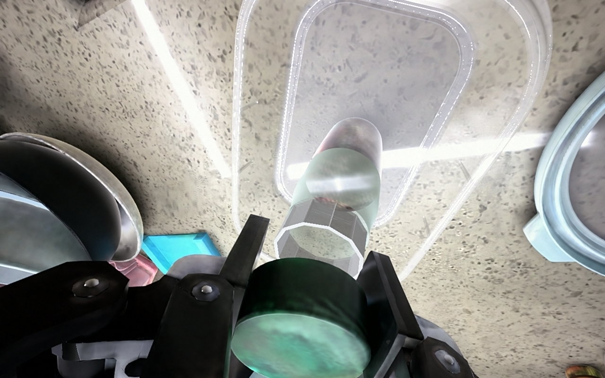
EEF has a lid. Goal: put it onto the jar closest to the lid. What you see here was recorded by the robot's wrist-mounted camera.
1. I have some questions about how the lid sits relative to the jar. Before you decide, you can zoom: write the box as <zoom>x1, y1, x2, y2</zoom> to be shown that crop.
<zoom>170, 158, 390, 378</zoom>
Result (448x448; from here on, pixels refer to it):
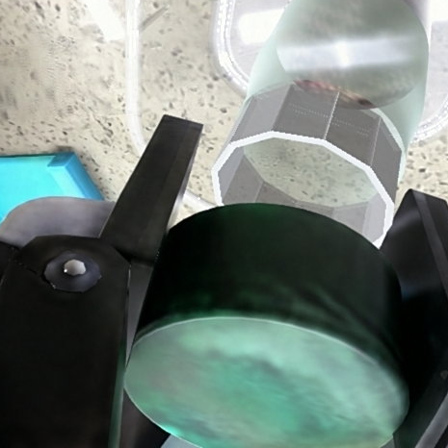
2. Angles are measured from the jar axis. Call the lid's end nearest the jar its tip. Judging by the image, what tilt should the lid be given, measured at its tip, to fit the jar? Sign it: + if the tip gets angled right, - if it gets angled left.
9°
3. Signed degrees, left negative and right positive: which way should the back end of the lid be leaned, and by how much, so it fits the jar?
-9°
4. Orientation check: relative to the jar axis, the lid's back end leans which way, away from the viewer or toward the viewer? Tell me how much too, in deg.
5° toward
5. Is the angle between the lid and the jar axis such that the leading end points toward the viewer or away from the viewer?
away
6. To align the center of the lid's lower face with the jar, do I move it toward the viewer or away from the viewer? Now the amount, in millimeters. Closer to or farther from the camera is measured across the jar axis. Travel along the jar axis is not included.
0.2 mm away
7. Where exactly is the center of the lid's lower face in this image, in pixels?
(273, 290)
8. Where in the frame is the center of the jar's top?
(299, 203)
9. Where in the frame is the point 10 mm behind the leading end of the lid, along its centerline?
(265, 349)
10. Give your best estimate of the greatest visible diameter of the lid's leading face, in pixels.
253
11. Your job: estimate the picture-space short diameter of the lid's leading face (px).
158
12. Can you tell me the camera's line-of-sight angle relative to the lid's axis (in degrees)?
56
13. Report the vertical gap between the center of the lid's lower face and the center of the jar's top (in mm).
18.8
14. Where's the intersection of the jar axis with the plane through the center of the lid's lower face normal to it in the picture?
(271, 290)
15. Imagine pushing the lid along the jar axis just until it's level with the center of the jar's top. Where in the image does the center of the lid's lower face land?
(300, 203)
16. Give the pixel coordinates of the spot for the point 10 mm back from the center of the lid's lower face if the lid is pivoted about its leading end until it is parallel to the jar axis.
(254, 349)
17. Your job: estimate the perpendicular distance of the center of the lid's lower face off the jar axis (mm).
0.3
